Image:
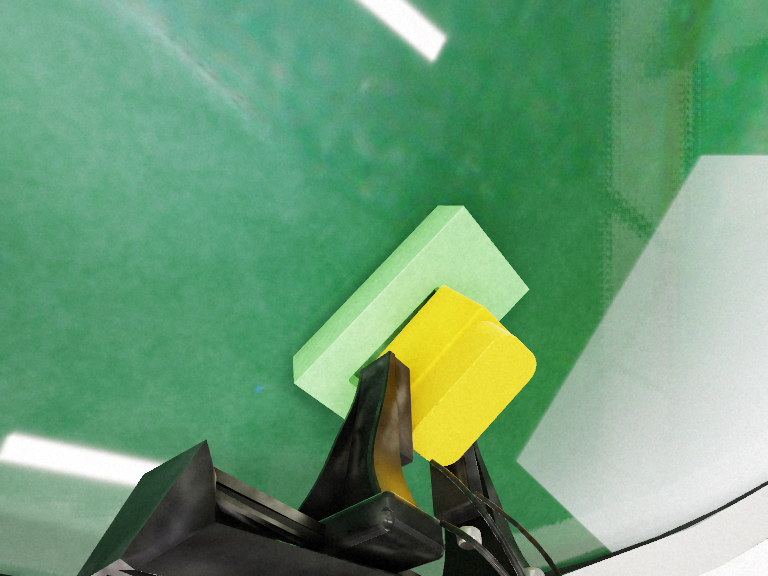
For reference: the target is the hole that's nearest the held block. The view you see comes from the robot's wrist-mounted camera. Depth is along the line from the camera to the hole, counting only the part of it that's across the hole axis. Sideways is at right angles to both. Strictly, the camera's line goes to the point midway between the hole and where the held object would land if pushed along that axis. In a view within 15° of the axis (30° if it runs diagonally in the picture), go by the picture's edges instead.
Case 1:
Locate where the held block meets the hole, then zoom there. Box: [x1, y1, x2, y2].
[290, 230, 530, 470]
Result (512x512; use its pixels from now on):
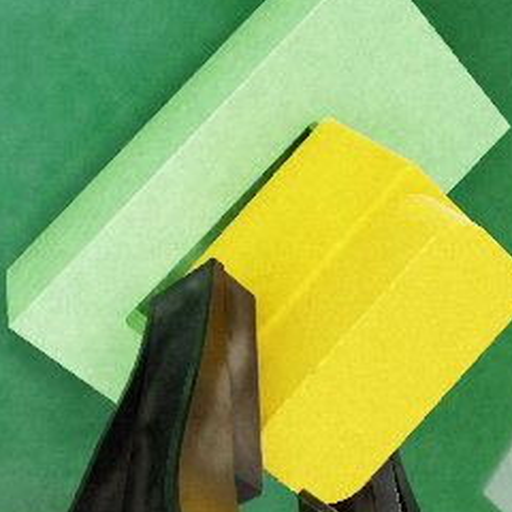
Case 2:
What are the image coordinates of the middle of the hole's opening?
(265, 262)
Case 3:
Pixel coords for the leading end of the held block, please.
(282, 246)
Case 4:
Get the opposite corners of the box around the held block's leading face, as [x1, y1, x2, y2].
[155, 114, 402, 370]
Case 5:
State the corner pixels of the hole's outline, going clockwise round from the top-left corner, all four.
(314, 119), (397, 208), (219, 396), (122, 321)
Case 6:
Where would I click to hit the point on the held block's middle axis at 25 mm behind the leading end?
(325, 292)
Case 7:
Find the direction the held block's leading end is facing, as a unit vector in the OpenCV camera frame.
[-0.27, -0.25, 0.93]
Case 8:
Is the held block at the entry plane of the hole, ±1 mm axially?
Yes
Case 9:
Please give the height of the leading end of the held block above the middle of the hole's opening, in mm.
0
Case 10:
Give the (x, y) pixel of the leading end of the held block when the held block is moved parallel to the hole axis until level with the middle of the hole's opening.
(282, 245)
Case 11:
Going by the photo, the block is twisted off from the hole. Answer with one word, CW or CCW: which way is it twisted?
CCW
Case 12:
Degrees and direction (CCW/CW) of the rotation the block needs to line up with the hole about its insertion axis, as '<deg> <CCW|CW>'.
2.4 CW
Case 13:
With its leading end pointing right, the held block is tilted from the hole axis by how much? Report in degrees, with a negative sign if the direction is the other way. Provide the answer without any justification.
0.5
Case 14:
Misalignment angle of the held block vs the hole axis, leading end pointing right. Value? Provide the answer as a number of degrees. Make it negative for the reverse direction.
0.5
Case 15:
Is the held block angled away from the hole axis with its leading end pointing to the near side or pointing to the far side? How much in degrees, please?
0.2° to the near side
